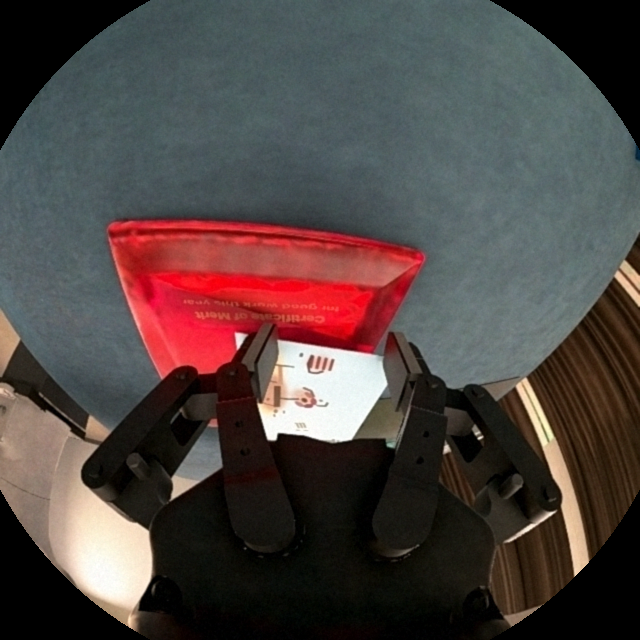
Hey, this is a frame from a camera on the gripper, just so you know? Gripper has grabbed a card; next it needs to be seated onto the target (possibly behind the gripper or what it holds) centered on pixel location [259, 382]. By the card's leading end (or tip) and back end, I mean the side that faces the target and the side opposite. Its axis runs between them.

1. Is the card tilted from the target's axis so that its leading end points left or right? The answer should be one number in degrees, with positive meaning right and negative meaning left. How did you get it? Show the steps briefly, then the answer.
Leading end at x=309, y=396
10 mm back along its center line: x=307, y=409
If it were straight, that would be at x=311, y=409
The difference has a component of 3.1 px left
At about 1.5 px/mm, that's 3.1 / 1.5 = 2.1 mm
Its back end leans asin(2.1 / 10) = 12° that way, so its leading end points right
Answer: 12
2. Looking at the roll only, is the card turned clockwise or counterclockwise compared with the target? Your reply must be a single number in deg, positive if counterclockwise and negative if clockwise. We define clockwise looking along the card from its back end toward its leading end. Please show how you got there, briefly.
Across its leading end, its midline runs from x=243, y=385 to x=374, y=403
Matched to the target, that would run from x=243, y=383 to x=372, y=405
So it's rolled about 4° counterclockwise
Answer: 4
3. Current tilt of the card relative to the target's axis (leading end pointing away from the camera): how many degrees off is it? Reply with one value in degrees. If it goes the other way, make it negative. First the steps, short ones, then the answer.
If it were straight, the card would be seen about 64° from end-on
It's seen about 59° from end-on
Its back end leans 64 - 59 = 5° toward the camera, so its leading end points away from the camera
Answer: 5
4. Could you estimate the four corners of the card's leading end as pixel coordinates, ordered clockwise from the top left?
x=234, y=331, x=402, y=356, x=355, y=432, x=250, y=418
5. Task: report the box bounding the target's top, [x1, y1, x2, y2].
[135, 265, 394, 426]
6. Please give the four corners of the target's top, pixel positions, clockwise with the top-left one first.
x=135, y=265, x=394, y=283, x=316, y=426, x=199, y=424
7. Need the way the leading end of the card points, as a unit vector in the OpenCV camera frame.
[0.07, -0.66, 0.75]
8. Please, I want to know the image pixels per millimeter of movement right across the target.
1.4
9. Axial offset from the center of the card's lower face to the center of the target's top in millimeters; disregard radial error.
14.6 mm
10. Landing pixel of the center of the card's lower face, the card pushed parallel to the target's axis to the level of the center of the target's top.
x=306, y=378
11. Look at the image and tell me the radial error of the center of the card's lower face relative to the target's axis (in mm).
34.6 mm
